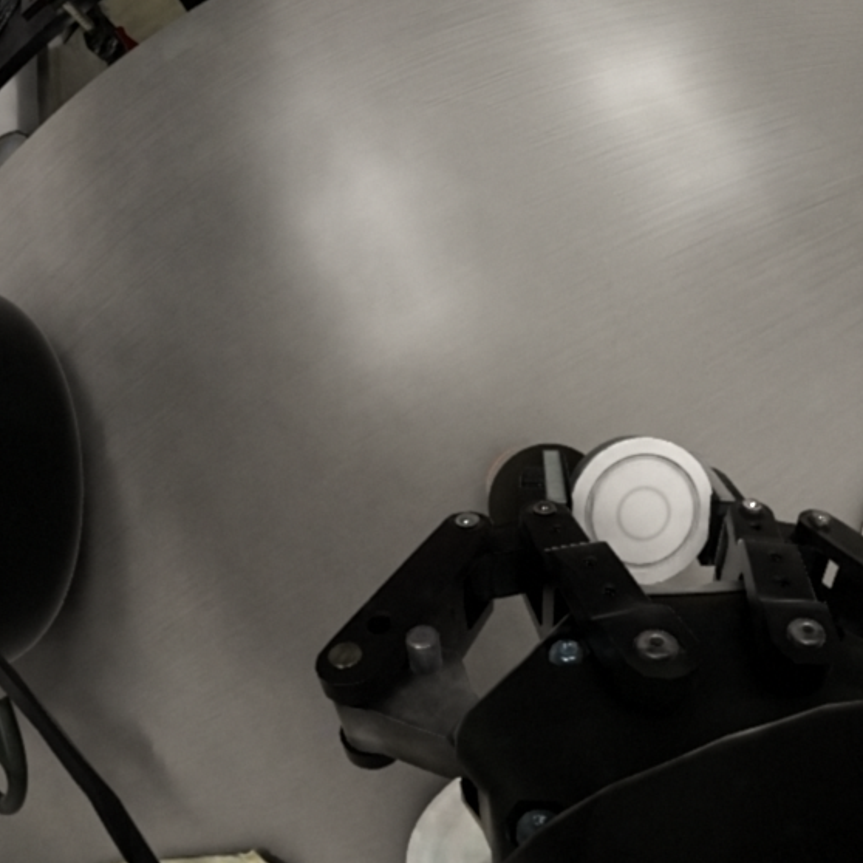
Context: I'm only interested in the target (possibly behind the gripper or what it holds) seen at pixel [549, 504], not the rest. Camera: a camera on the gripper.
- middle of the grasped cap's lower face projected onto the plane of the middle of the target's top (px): [613, 497]
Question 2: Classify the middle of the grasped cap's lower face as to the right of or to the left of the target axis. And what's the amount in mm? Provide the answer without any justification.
21.3 mm right
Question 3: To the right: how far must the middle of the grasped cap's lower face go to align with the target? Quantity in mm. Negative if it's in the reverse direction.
-21.3
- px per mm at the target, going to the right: 3.0
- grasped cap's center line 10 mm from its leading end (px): [641, 511]
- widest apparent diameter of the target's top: 123 px
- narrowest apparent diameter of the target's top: 120 px
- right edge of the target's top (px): [610, 503]
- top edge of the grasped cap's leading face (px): [634, 435]
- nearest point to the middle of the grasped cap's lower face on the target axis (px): [560, 513]
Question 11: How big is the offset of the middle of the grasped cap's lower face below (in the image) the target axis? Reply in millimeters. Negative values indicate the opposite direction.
-2.2
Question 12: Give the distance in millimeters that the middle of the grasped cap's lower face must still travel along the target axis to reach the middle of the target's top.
Hard to tell when looking along the axis: about 11 to 29 mm. A look from the side would help.
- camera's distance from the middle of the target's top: 17.2 cm
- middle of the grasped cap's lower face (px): [633, 505]
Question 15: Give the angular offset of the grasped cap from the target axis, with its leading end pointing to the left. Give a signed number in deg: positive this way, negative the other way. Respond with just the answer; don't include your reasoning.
-3
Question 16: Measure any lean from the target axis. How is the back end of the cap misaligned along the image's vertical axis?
Tilted down
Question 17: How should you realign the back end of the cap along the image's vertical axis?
Tilt it up
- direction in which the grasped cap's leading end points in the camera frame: [-0.07, -0.13, 0.99]
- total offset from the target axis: 21.5 mm
